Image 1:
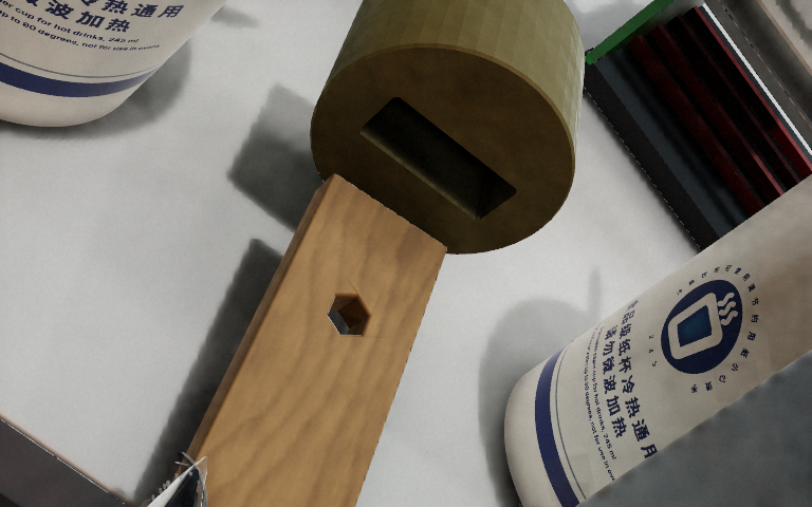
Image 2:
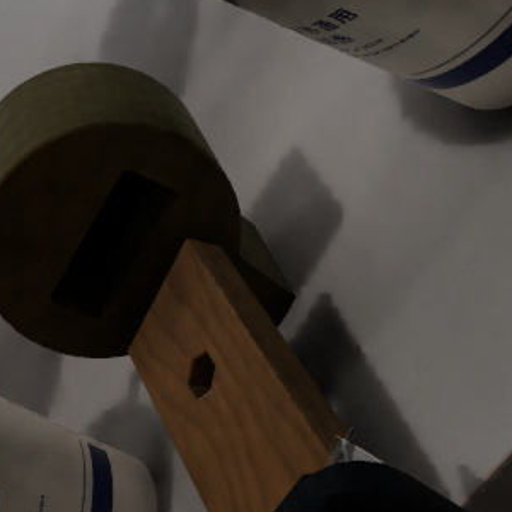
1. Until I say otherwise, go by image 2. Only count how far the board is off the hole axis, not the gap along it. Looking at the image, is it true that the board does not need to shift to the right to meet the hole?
Yes
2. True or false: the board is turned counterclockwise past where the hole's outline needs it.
True
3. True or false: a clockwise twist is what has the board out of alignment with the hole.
False
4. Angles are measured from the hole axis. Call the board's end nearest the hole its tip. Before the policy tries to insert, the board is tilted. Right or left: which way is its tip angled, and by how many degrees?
Left, 6 degrees
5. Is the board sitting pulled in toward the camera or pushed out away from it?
Pushed out away from the camera, 10.0 mm.
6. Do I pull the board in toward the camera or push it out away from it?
Pull it in toward the camera, 10.0 mm.
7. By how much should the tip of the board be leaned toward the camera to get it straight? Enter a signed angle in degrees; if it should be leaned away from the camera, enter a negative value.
-7°
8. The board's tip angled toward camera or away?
toward
